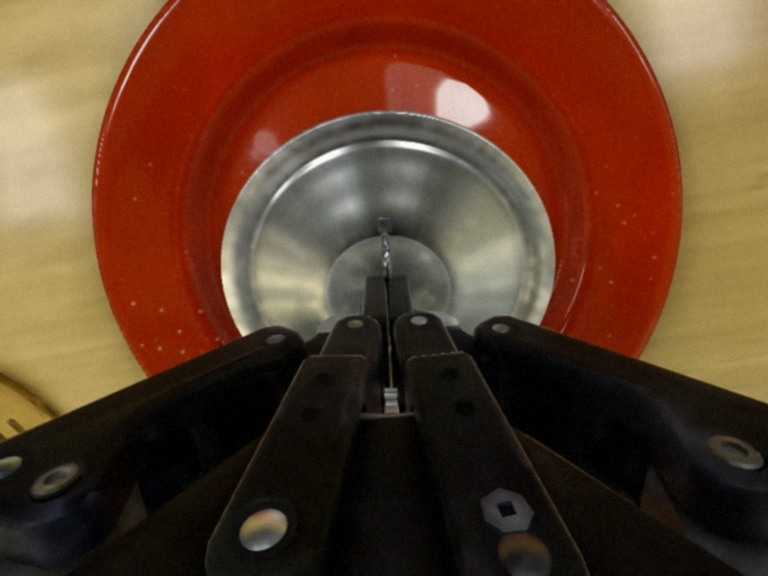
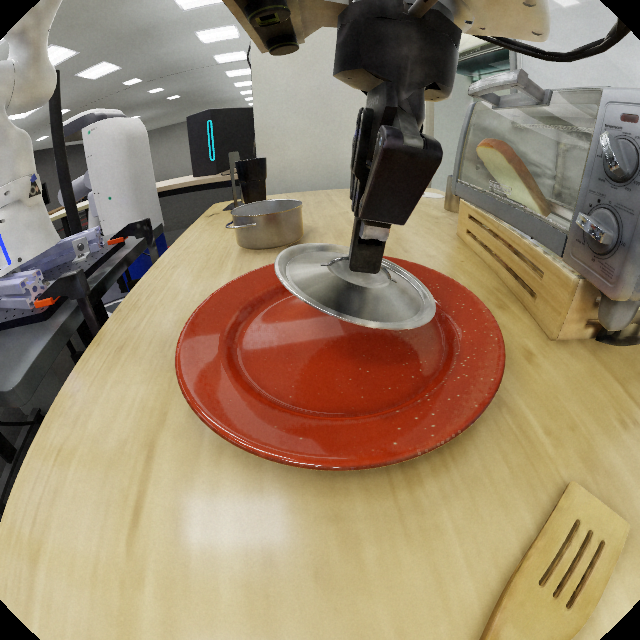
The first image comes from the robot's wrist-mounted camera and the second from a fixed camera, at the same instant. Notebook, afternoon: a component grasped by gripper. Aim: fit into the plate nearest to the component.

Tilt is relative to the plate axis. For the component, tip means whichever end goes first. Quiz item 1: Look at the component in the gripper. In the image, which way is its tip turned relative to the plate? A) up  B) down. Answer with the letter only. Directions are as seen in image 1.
A
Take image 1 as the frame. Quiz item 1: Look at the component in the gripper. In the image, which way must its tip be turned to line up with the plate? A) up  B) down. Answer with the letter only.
B
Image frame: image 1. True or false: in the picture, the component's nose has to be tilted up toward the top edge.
False
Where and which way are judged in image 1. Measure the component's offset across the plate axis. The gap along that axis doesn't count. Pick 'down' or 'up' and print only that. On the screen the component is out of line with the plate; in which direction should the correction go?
up
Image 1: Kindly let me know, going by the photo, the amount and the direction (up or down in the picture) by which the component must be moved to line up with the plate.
Up, 13.1 mm
